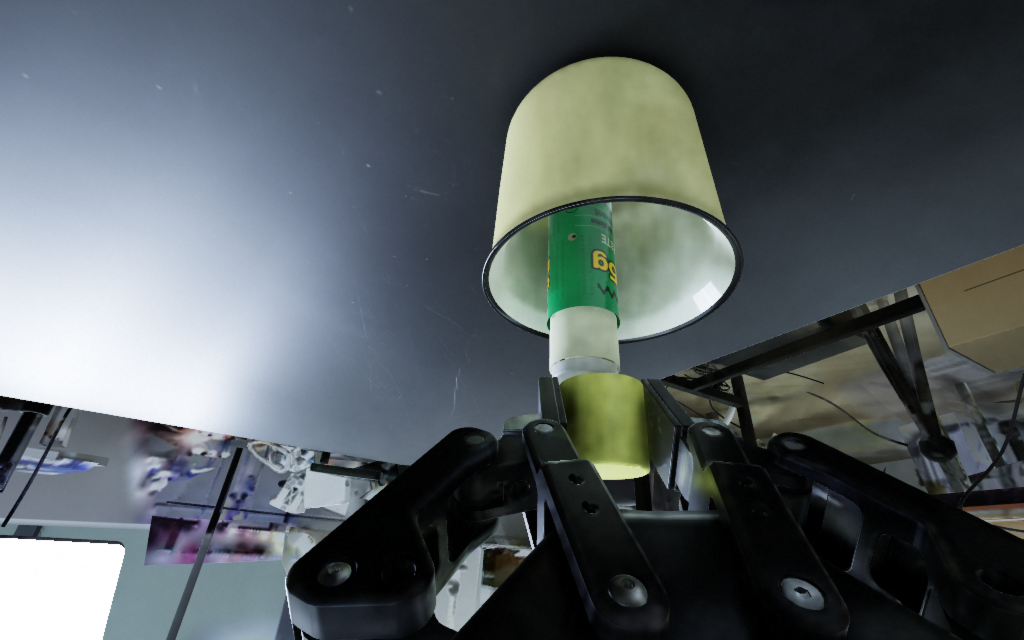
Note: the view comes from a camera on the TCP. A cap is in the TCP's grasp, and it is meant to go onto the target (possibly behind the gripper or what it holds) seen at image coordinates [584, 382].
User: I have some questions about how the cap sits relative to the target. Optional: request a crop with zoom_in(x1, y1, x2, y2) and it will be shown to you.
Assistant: zoom_in(530, 330, 710, 510)
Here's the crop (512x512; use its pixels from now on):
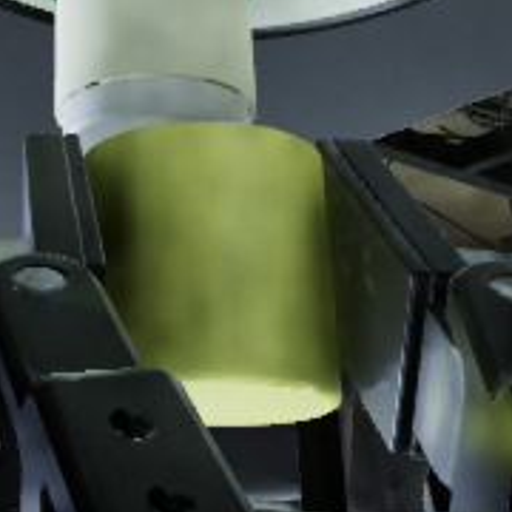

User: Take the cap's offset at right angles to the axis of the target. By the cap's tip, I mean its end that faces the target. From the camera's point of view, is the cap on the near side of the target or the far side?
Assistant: The near side.

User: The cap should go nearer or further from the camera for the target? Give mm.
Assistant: Further, 5.3 mm.

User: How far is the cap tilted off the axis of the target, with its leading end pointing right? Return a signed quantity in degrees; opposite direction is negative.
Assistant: 0

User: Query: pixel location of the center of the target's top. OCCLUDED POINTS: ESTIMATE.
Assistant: x=155, y=149

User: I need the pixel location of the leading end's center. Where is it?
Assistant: x=199, y=164

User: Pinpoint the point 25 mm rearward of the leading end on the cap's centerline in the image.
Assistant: x=208, y=364

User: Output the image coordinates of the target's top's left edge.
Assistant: x=62, y=150

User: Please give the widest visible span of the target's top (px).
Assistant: 186 px

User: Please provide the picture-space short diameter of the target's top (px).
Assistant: 69 px

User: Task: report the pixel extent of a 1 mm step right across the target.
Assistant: 7.6

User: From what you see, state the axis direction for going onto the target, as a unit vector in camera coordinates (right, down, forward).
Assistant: [0.06, -0.87, 0.49]

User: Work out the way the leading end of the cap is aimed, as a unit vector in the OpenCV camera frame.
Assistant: [0.05, -0.88, 0.47]

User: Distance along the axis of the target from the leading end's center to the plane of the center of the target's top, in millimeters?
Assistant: 4.2 mm

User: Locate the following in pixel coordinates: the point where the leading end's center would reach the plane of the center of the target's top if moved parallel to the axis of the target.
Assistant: x=198, y=134

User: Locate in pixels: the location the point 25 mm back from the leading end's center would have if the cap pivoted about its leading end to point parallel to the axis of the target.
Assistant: x=207, y=363

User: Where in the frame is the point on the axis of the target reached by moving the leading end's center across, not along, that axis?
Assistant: x=156, y=179
